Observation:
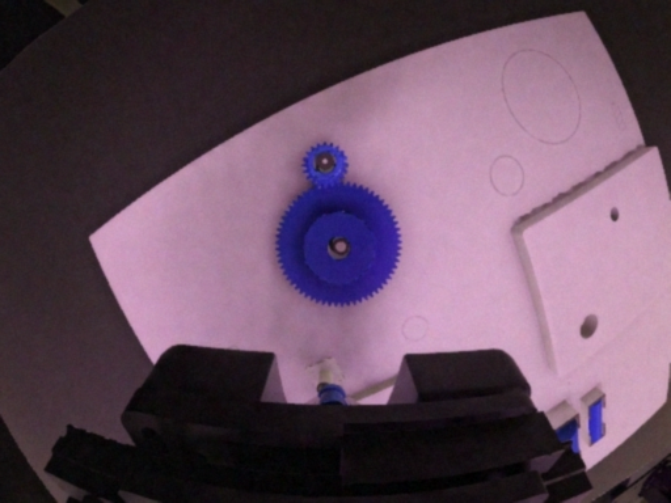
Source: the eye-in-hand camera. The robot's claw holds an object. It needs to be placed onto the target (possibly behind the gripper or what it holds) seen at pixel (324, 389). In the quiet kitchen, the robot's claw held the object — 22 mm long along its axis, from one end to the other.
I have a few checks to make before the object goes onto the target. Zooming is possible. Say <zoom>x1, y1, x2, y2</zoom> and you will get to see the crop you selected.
<zoom>280, 310, 420, 450</zoom>
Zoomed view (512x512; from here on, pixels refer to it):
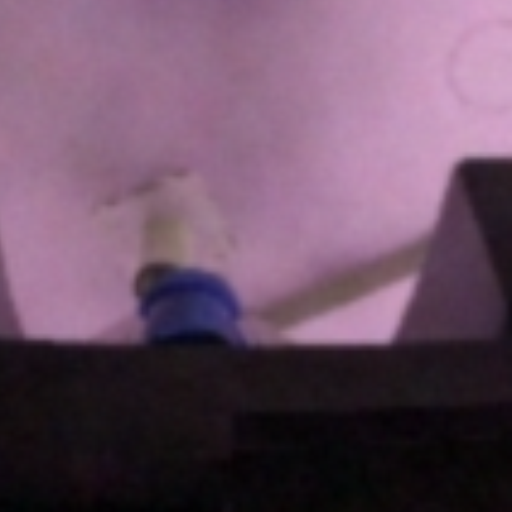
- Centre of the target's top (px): (161, 288)
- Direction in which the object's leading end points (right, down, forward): [-0.01, -0.13, 0.99]
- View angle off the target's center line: 33°
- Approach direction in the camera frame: [0.00, -0.14, 0.99]
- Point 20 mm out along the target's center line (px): (156, 367)
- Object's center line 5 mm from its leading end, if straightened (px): (188, 328)
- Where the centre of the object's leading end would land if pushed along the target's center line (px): (189, 298)
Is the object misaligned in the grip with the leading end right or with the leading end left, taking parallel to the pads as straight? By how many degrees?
0°
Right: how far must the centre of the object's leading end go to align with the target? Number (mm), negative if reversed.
-4
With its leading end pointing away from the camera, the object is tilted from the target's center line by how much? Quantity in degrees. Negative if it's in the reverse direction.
0
